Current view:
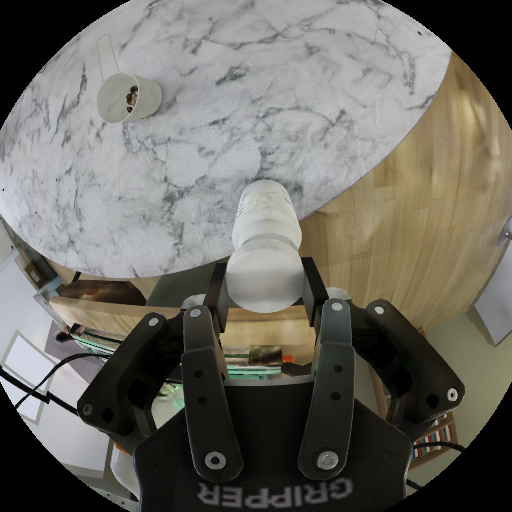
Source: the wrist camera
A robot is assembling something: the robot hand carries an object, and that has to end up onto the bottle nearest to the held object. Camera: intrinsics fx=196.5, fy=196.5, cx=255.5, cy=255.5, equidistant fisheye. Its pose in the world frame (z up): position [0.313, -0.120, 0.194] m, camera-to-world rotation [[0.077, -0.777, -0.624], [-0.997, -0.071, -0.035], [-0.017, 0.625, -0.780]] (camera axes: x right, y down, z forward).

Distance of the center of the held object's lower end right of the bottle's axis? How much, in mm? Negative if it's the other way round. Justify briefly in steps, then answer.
Leading end at (265, 272), bottle at (268, 259)
Gap along the axis ≈ 10.6 mm
Pushed straight on, it lands at (264, 261)
Its miss has a component of 3.5 px left
Scale that way ≈ 1.53 px/mm
Offset = 3.5 / 1.53 = 2.3 mm
Answer: -2.3
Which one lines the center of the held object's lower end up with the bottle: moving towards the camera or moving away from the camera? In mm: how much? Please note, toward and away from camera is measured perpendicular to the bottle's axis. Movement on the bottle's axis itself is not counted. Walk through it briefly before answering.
Leading end at (265, 272), bottle at (268, 259)
Gap along the axis ≈ 10.6 mm
Pushed straight on, it lands at (264, 261)
Its miss has a component of 1.9 px away from the camera
Scale that way ≈ 1.17 px/mm
Offset = 1.9 / 1.17 = 1.6 mm
Answer: towards, 1.6 mm
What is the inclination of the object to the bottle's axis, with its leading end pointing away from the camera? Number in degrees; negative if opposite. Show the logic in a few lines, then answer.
Leading end at (265, 272)
10 mm back along its center line: (265, 282)
If it were straight, that would be at (265, 284)
The difference has a component of 1.6 px towards the camera
At about 1.19 px/mm, that's 1.6 / 1.19 = 1.3 mm
Its back end leans asin(1.3 / 10) = 7° that way, so its leading end points away from the camera
Answer: 7
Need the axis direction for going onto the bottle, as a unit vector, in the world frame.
[0.00, 0.00, -1.00]
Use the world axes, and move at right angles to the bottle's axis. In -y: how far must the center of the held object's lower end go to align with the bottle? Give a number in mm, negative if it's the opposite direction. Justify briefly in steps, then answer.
Move right ≈ 2.3 mm, along [0.14, -0.99, 0.00]
Move away from the camera ≈ -1.6 mm, along [-0.99, -0.14, 0.00]
y: 2.3 × -0.99 + -1.6 × -0.14 = -2.1 mm
Answer: 2.1
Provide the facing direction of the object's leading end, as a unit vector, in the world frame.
[-0.13, -0.02, -0.99]
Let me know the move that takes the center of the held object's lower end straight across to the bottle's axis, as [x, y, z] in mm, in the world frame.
[1.9, -2.0, 0.0]
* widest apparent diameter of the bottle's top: 62 px
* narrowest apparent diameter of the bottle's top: 48 px
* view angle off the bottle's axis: 40°
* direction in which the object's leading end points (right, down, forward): [0.02, -0.52, 0.86]
